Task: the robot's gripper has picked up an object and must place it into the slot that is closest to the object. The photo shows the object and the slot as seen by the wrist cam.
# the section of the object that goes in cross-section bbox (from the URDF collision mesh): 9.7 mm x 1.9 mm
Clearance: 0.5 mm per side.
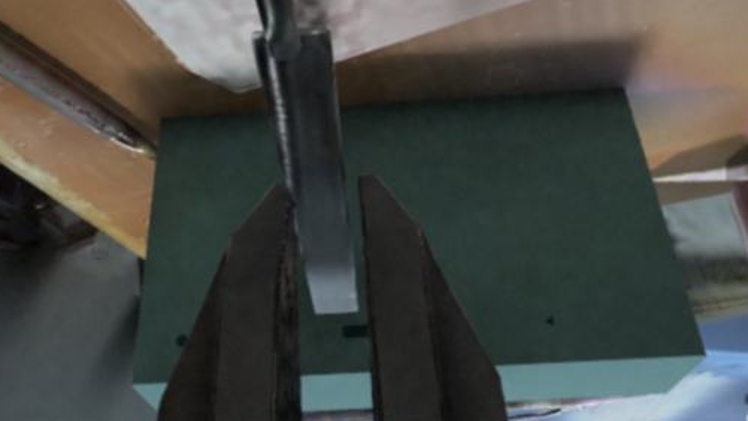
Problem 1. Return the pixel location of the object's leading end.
(336, 309)
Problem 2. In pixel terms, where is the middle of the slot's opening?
(364, 330)
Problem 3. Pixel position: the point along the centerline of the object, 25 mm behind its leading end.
(329, 265)
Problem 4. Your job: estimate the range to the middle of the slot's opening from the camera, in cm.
18.8 cm
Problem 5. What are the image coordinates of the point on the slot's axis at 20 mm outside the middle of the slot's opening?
(361, 299)
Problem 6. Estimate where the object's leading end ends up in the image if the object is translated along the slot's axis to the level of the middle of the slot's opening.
(339, 325)
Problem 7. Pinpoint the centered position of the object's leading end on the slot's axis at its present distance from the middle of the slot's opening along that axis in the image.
(362, 314)
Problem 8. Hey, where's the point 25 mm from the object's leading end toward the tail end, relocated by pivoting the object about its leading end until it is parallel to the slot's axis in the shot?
(329, 263)
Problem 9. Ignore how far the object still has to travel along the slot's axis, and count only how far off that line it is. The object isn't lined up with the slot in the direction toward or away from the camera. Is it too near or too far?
Too far
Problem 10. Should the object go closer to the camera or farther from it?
Closer
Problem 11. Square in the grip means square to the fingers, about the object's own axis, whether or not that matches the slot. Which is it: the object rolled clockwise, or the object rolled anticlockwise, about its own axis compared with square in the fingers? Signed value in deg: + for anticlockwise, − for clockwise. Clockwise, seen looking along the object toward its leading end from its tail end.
0
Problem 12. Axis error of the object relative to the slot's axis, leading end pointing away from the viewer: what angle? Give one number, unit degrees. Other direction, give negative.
1
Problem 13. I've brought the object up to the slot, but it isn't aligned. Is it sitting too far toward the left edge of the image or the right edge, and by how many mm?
The left edge, 6 mm
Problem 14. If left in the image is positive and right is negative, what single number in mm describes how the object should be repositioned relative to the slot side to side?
-6 mm
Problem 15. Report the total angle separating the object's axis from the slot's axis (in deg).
1
